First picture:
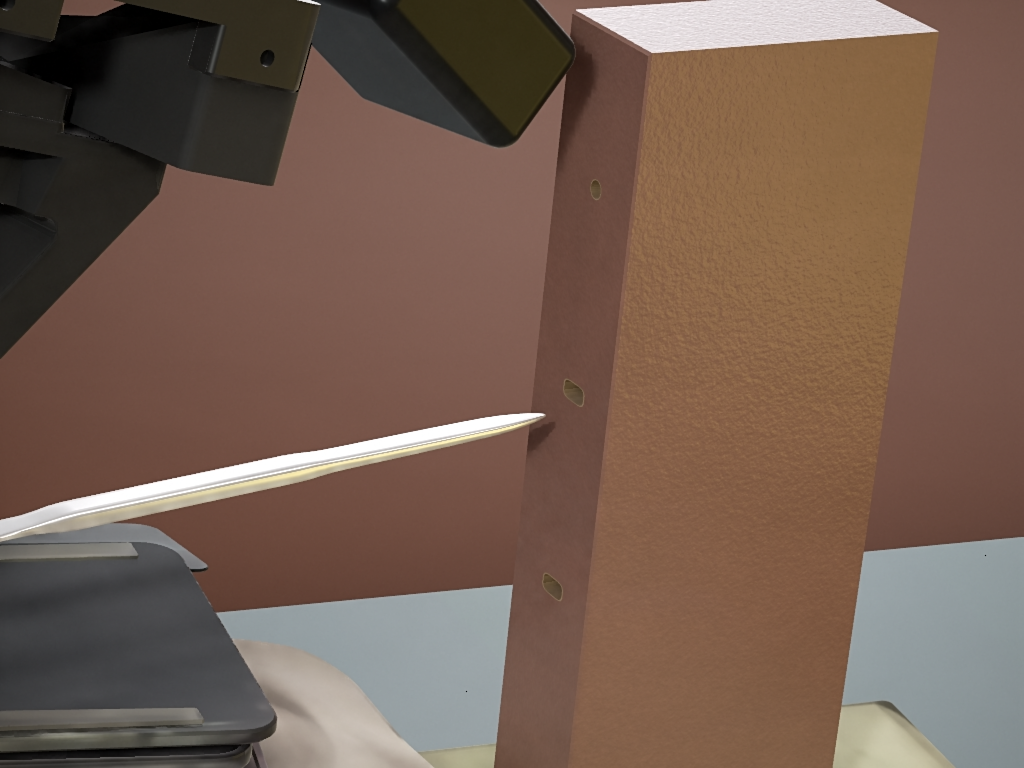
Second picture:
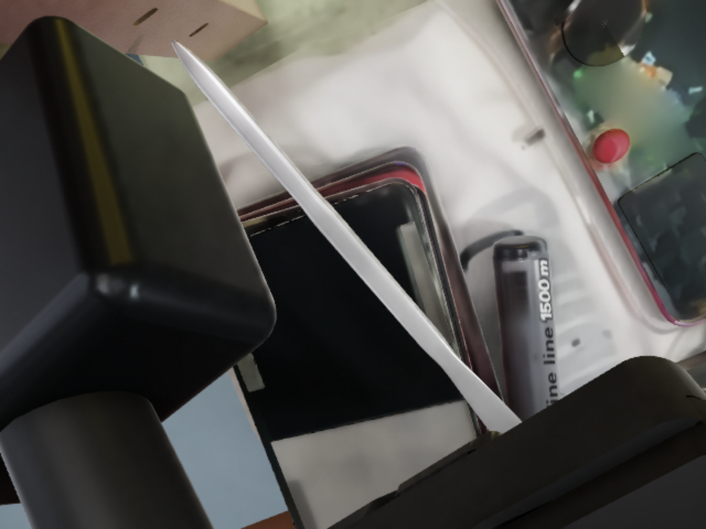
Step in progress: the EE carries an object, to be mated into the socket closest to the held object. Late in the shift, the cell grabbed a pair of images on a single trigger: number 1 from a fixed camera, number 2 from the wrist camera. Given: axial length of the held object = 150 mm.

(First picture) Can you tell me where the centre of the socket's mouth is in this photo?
(573, 392)
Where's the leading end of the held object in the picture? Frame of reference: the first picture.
(544, 414)
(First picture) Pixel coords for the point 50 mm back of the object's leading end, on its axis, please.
(309, 465)
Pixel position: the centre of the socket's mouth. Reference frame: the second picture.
(145, 16)
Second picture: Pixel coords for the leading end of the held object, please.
(172, 40)
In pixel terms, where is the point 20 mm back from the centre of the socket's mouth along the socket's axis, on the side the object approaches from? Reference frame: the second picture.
(199, 96)
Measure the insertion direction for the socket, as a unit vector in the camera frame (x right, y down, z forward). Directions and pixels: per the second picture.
[-0.53, -0.81, -0.24]
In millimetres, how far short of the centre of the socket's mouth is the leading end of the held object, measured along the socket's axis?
6.4 mm
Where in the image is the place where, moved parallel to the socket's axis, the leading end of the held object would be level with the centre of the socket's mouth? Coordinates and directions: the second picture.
(155, 14)
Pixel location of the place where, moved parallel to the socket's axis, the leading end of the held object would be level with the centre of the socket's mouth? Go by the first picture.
(575, 410)
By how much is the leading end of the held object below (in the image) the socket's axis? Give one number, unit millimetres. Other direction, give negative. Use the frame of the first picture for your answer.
3.2
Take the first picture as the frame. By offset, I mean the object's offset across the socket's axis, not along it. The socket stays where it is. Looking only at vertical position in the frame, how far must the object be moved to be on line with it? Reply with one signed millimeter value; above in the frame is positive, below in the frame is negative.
+3.2 mm
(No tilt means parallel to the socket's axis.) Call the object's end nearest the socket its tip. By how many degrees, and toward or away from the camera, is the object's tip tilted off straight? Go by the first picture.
7 degrees, away from the camera.
